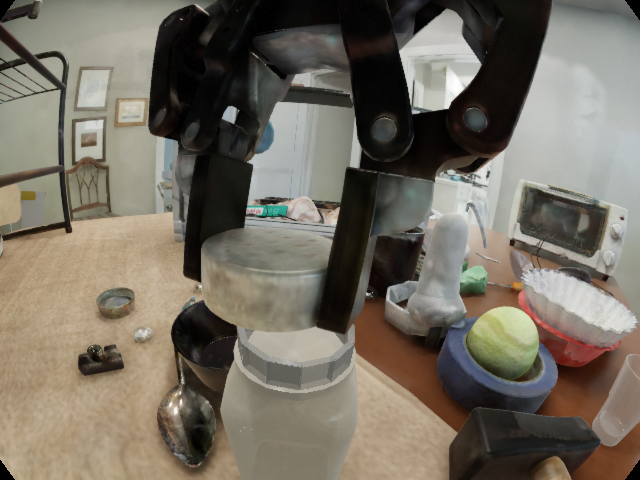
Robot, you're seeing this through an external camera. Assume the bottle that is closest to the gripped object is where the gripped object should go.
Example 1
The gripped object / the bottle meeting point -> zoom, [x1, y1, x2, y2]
[160, 200, 440, 480]
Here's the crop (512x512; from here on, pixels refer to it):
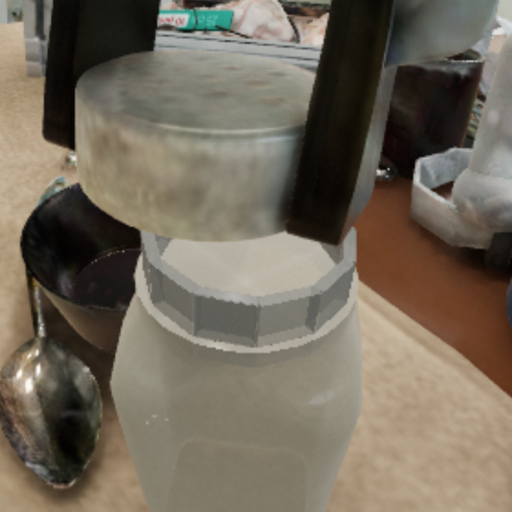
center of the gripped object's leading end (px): [205, 173]
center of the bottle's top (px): [249, 230]
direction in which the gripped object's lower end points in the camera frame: [-0.12, 0.96, 0.25]
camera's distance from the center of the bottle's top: 8.0 cm
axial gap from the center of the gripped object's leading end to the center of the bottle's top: 7.9 mm
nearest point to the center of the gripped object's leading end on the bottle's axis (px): [252, 188]
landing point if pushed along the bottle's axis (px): [204, 214]

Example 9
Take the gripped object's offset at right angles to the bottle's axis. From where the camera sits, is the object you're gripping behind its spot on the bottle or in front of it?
Behind

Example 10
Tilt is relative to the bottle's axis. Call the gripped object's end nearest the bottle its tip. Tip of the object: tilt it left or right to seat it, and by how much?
Right by 1.8°

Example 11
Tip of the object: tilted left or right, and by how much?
Left by 1.8°

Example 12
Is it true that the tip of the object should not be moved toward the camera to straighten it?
Yes
